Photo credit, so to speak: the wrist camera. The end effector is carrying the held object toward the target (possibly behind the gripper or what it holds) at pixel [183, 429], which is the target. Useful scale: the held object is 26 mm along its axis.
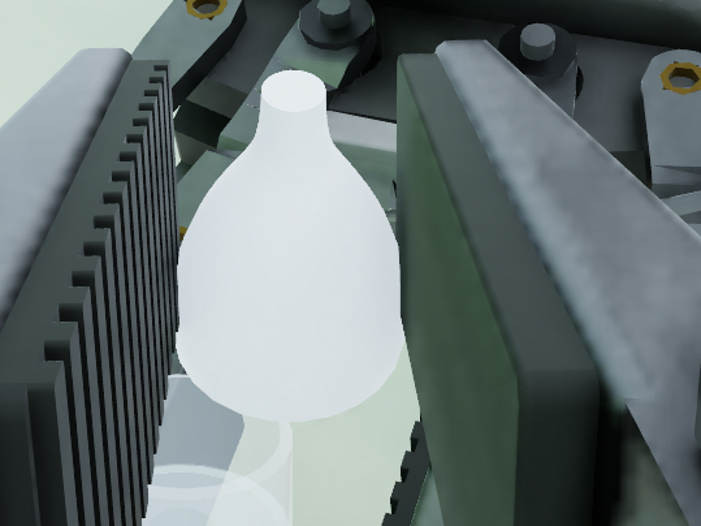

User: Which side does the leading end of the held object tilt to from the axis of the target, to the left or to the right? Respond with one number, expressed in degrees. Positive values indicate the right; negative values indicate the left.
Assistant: +2
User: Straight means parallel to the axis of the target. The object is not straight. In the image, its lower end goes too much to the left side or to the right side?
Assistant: right
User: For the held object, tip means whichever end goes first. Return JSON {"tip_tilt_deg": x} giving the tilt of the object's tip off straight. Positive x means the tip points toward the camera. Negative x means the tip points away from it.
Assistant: {"tip_tilt_deg": -18}
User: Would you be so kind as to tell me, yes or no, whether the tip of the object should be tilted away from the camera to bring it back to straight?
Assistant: No
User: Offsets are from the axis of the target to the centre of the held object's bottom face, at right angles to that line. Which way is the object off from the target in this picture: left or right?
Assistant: right
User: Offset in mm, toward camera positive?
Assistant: -1.3 mm
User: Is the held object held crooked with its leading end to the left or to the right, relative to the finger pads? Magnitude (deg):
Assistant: 2° left
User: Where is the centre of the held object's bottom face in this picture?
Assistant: (288, 331)
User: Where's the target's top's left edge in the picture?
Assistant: (72, 426)
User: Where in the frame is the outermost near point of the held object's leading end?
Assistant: (289, 424)
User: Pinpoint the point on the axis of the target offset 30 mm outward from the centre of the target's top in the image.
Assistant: (187, 105)
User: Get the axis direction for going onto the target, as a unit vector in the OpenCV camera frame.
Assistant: [-0.05, 0.85, 0.52]
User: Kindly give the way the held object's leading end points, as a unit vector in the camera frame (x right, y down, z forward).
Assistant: [-0.02, 0.65, 0.76]
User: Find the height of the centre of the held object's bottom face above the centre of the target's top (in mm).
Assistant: 9.5
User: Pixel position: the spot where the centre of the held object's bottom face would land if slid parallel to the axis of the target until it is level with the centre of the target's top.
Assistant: (283, 424)
